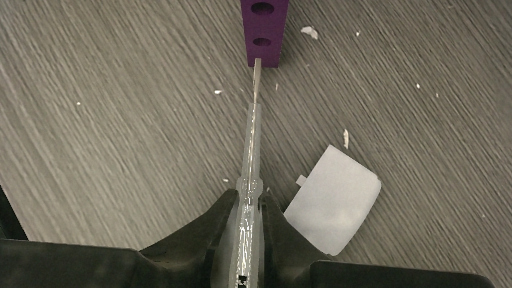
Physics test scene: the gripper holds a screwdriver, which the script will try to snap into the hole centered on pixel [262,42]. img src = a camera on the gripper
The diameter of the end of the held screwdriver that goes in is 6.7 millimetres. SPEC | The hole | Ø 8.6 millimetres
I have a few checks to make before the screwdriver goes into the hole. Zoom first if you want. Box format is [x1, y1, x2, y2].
[220, 20, 320, 120]
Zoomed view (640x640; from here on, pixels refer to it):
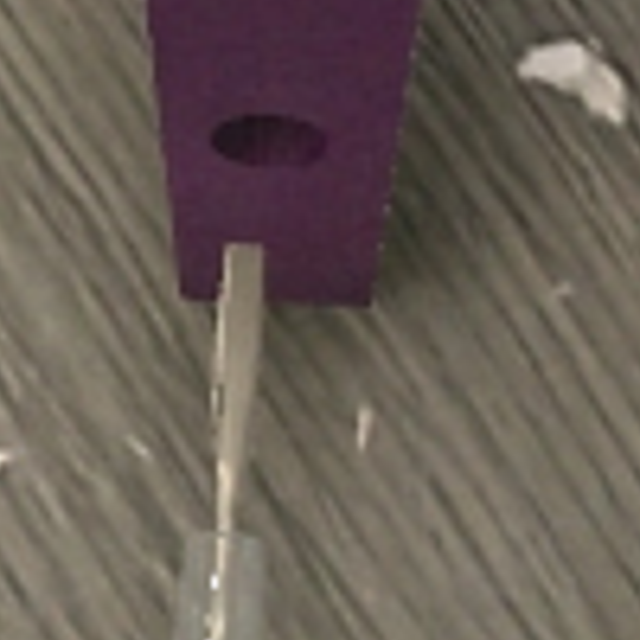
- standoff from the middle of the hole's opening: 3 mm
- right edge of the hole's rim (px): [330, 144]
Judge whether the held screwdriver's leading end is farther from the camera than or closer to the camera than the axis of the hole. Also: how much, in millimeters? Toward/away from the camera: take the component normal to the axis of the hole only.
farther, 13 mm
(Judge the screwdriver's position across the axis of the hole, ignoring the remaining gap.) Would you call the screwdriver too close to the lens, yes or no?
No
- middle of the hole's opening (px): [269, 142]
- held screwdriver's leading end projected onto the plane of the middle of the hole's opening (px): [247, 213]
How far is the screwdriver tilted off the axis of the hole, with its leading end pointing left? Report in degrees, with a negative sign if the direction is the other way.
-1
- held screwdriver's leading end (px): [246, 246]
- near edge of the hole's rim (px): [270, 114]
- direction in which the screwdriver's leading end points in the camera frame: [0.07, -1.00, 0.07]
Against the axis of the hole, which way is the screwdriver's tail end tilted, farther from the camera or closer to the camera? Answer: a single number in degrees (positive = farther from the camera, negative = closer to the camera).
1
